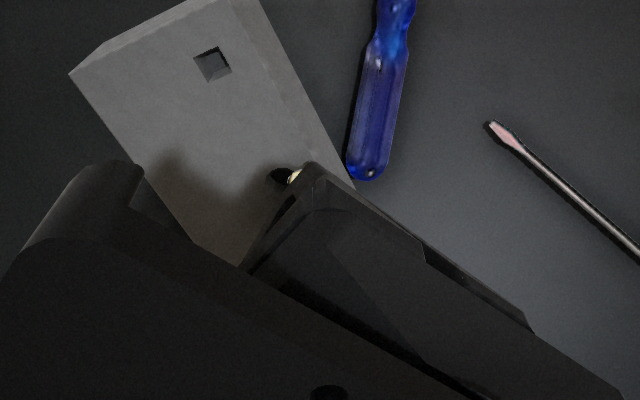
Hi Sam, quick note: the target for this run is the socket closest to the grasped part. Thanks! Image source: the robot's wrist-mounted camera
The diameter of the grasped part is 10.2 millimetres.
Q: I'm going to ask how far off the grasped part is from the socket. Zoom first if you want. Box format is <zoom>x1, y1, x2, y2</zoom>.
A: <zoom>240, 100, 380, 240</zoom>
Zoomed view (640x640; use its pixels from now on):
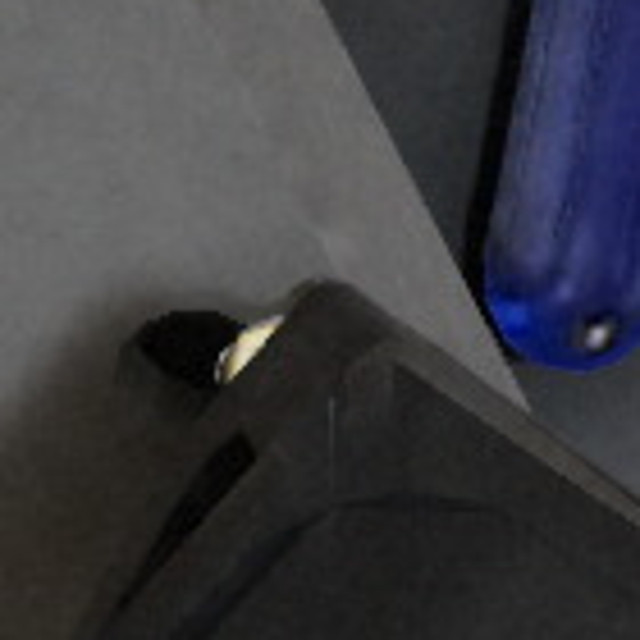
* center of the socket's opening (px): (198, 382)
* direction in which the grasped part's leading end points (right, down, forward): [0.00, -0.61, 0.80]
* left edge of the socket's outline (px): (114, 367)
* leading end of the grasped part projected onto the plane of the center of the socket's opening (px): (295, 363)

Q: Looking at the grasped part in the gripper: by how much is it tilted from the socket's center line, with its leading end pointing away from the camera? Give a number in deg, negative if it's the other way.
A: -2
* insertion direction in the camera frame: [0.06, -0.57, 0.82]
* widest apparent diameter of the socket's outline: 169 px
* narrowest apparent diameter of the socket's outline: 139 px
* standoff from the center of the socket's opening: 0.6 mm
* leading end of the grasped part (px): (294, 369)

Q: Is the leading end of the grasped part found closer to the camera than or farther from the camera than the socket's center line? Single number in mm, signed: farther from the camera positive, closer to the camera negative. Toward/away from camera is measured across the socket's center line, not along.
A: -2.7

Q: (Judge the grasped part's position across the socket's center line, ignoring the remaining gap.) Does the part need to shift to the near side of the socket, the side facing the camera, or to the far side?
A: far
